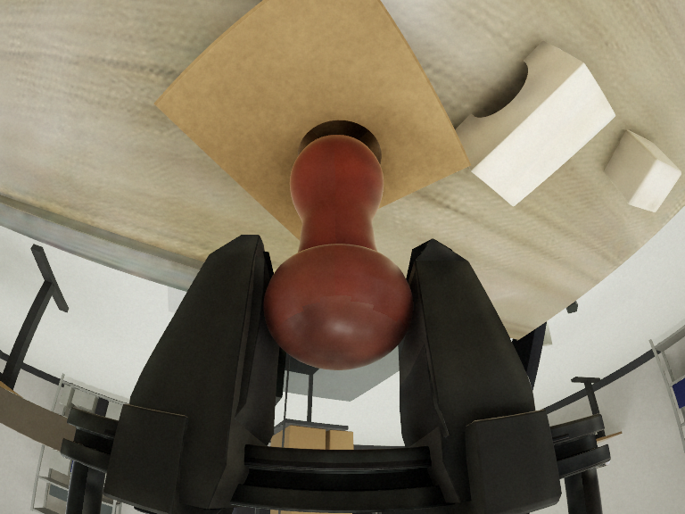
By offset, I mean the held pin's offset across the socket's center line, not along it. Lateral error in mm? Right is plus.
-1 mm
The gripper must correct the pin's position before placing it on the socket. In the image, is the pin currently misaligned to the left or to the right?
To the left
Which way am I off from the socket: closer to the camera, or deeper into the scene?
Closer to the camera.
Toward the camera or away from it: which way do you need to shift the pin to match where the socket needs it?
Away
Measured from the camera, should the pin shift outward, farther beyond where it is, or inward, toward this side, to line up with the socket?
Outward
